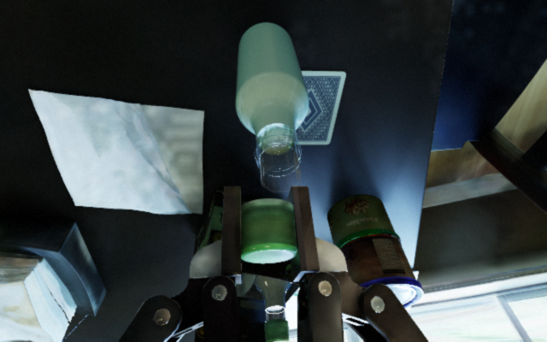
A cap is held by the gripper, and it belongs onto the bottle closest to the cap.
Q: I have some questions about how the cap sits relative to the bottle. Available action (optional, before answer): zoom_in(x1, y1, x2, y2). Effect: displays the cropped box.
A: zoom_in(200, 140, 330, 270)
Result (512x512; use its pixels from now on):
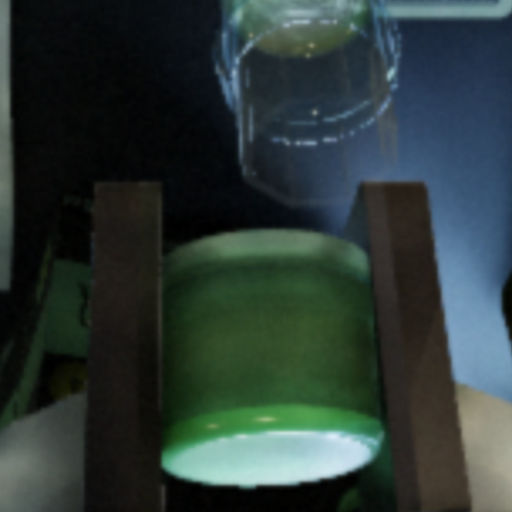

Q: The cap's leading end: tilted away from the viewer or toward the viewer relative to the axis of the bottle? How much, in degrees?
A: toward, 16 deg

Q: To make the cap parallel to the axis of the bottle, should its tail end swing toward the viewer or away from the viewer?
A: toward

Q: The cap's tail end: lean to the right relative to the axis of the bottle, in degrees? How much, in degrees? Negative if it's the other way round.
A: -1
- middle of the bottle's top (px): (319, 153)
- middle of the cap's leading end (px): (261, 276)
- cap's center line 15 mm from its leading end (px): (267, 407)
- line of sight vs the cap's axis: 67 deg
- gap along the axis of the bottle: 18.6 mm
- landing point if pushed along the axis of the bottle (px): (254, 158)
